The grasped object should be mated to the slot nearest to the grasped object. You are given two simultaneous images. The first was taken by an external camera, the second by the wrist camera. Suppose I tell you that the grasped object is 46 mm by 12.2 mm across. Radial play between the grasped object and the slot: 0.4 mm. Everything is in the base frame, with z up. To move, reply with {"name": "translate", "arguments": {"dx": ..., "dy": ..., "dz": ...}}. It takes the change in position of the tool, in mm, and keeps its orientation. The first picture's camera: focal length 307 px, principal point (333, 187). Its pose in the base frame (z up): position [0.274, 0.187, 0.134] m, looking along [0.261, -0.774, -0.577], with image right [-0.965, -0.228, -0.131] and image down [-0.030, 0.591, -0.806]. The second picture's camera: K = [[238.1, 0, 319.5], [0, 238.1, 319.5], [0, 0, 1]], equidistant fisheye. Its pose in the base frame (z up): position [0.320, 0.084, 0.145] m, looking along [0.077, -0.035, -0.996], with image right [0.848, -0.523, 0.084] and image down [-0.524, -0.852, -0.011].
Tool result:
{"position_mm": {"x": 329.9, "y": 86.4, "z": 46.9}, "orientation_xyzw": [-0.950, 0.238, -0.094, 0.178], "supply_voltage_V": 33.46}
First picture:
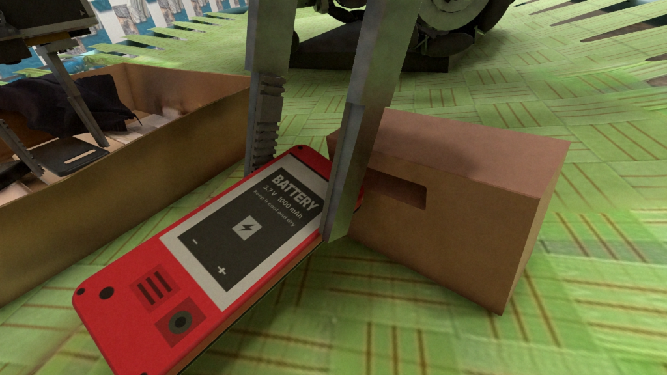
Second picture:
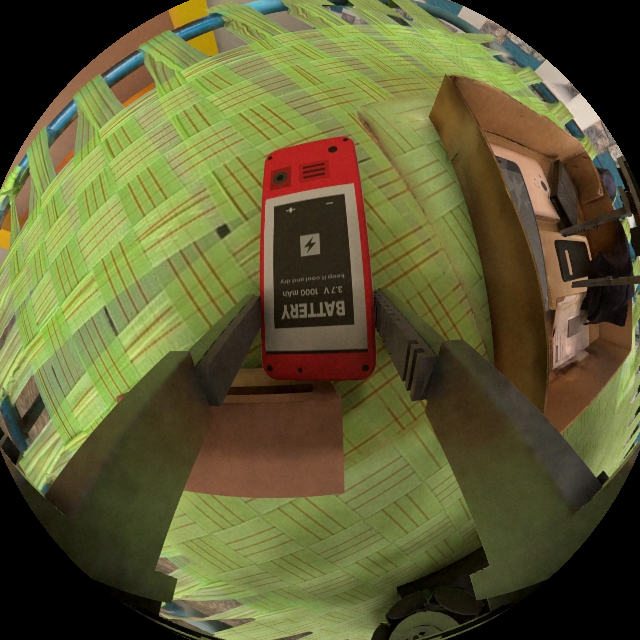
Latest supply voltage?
33.46 V
